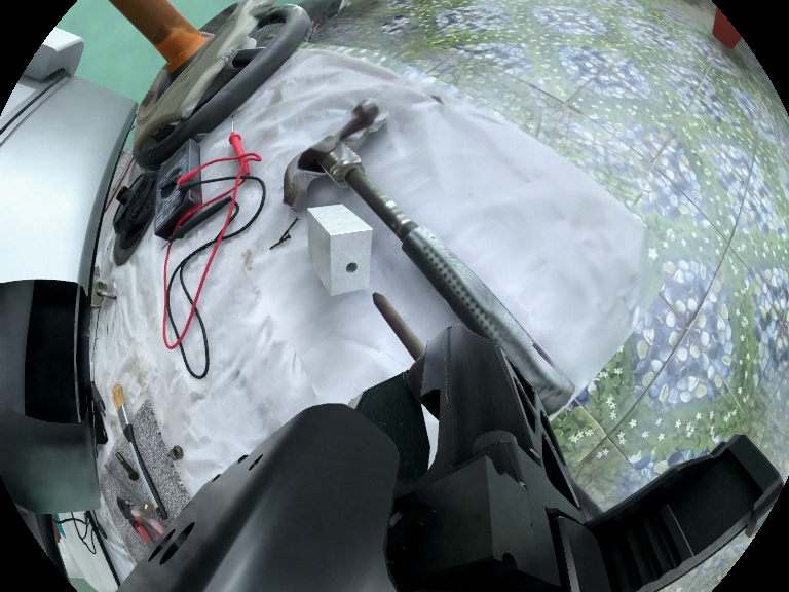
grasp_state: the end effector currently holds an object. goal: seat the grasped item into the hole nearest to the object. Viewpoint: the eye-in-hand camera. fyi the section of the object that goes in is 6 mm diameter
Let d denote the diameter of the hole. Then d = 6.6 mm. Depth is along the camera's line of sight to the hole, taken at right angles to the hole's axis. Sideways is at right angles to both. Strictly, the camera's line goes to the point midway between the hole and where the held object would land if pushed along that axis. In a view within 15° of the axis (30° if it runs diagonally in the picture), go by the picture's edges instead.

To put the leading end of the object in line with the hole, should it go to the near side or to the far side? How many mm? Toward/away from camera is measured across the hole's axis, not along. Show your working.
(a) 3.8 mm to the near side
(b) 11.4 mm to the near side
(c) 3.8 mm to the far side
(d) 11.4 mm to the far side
Leading end at [375, 294], hole at [351, 267]
Gap along the axis ≈ 32.7 mm
Pushed straight in, it lands at [348, 263]
Its miss has a component of 5.5 px to the near side
Scale that way ≈ 1.45 px/mm
Offset = 5.5 / 1.45 = 3.8 mm
So: c
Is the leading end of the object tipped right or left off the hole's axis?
Right
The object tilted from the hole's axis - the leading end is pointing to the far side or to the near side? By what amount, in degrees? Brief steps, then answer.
Leading end at [375, 294]
30 mm back along its center line: [403, 332]
If it were straight, that would be at [408, 334]
The difference has a component of 4.8 px to the near side
At about 1.52 px/mm, that's 4.8 / 1.52 = 3.2 mm
Its tail end leans asin(3.2 / 30) = 6° that way, so its leading end points to the far side
So: Far side, 6 degrees
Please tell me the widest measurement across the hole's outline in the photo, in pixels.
12 px
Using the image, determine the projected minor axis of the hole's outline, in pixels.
9 px
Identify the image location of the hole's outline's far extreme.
[354, 271]
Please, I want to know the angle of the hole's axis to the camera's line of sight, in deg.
37 degrees
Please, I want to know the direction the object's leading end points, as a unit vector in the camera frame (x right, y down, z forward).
[-0.42, -0.49, 0.76]
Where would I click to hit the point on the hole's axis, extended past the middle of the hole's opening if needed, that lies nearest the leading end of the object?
[378, 299]
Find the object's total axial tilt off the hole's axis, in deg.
6 degrees
